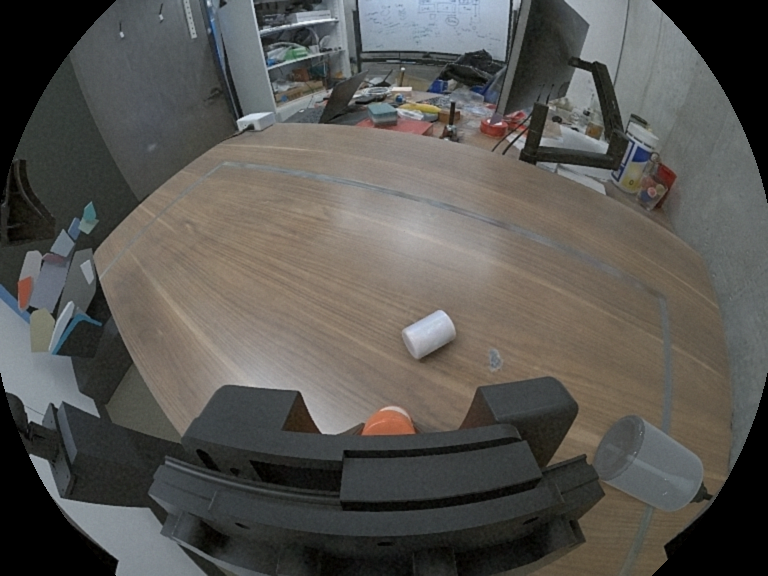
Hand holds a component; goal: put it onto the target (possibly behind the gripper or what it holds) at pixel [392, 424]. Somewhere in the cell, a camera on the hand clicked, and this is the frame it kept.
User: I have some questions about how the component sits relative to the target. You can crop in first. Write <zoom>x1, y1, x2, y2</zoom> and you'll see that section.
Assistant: <zoom>330, 370, 440, 480</zoom>
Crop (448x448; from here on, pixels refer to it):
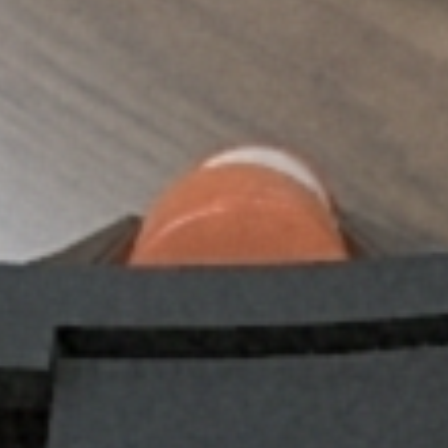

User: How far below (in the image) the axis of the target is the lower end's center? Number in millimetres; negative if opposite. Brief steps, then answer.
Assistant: Lower end at (239, 258), target at (252, 221)
Gap along the axis ≈ 12.0 mm
Pushed straight on, it lands at (243, 265)
Its miss has a component of 44.7 px down in the image
Scale that way ≈ 6.63 px/mm
Offset = 44.7 / 6.63 = 6.7 mm
So: +6.7
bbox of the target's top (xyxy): [175, 147, 331, 296]
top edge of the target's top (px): (252, 146)
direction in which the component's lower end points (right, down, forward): [0.02, 0.29, 0.96]
